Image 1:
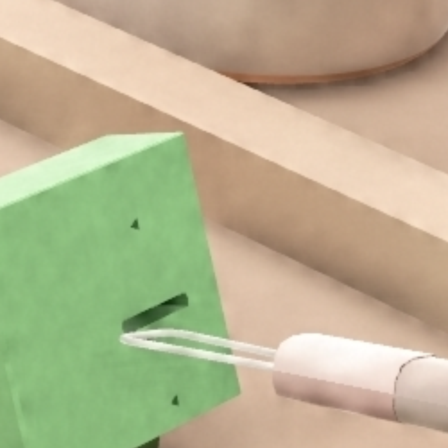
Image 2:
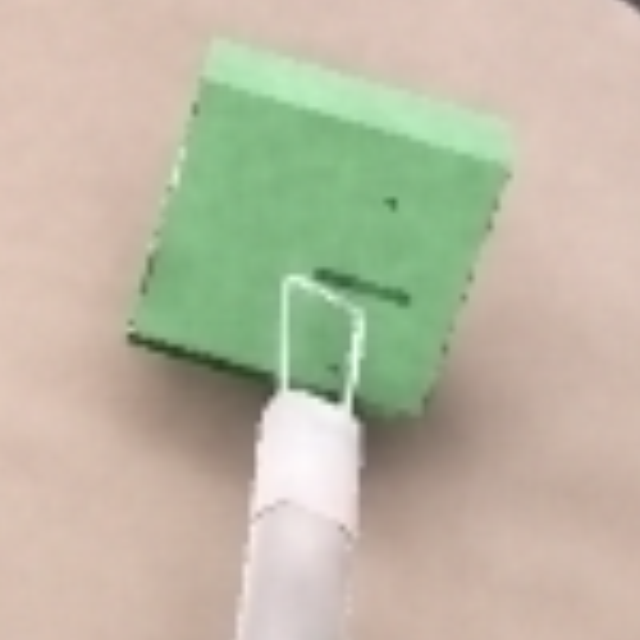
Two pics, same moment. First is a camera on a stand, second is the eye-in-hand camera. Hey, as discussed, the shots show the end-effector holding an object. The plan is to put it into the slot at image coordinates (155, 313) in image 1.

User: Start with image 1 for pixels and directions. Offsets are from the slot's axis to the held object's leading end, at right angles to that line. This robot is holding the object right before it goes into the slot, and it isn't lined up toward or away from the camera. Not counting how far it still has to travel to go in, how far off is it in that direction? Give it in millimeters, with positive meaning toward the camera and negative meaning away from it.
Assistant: +4.2 mm
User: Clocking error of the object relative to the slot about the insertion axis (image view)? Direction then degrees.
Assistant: CW 14 deg
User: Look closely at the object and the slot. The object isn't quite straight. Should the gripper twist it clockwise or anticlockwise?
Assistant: anticlockwise
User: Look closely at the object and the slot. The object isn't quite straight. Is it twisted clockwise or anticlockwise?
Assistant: clockwise
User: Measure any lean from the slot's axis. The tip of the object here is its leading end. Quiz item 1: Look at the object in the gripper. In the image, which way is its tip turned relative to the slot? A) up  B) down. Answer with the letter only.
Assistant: A
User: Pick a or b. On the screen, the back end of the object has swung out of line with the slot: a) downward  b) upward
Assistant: a
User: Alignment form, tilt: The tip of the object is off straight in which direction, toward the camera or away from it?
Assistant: The tip is off straight by 5° toward the camera.
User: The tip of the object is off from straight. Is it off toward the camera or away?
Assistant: toward
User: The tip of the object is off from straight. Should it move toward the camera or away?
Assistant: away
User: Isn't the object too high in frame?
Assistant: No
